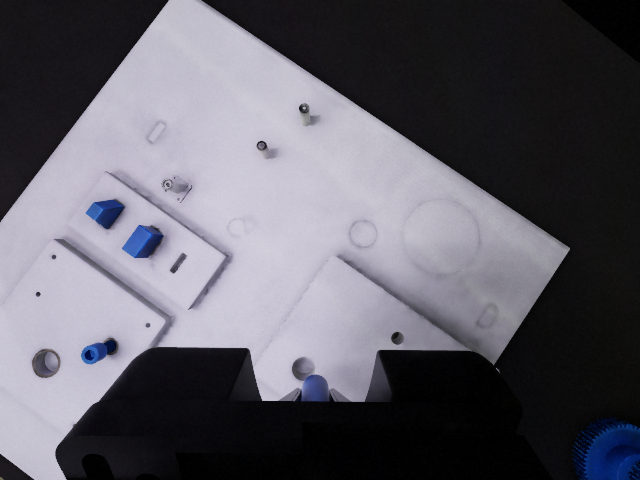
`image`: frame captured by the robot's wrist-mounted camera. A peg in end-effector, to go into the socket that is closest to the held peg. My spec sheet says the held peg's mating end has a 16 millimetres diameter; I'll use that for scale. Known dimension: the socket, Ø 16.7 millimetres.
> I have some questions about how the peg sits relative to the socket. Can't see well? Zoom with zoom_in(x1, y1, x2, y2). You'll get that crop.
zoom_in(260, 340, 360, 440)
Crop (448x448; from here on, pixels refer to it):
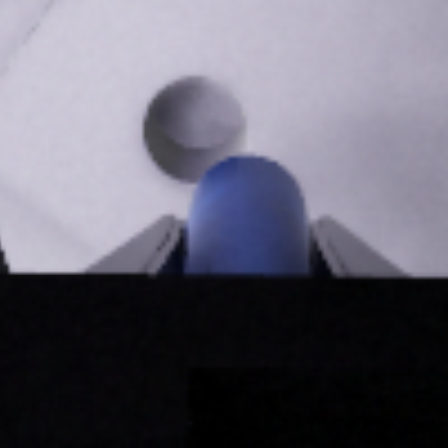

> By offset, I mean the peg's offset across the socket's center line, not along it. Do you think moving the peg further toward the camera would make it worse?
Yes

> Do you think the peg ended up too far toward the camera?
Yes

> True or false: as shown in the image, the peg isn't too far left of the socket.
True

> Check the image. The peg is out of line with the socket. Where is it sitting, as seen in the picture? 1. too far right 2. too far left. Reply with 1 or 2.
1

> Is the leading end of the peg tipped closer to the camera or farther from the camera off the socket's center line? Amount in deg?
farther, 6°

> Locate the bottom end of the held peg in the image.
(247, 216)

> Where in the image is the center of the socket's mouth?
(195, 130)

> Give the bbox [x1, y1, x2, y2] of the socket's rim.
[144, 77, 246, 182]

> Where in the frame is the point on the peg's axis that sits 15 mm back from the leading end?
(246, 261)

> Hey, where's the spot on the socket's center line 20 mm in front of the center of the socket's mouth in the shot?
(187, 185)

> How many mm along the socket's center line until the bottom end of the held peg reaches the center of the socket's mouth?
36 mm

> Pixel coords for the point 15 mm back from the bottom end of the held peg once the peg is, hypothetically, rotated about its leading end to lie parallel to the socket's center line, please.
(245, 274)

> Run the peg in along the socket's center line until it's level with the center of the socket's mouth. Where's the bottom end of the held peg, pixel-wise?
(252, 110)
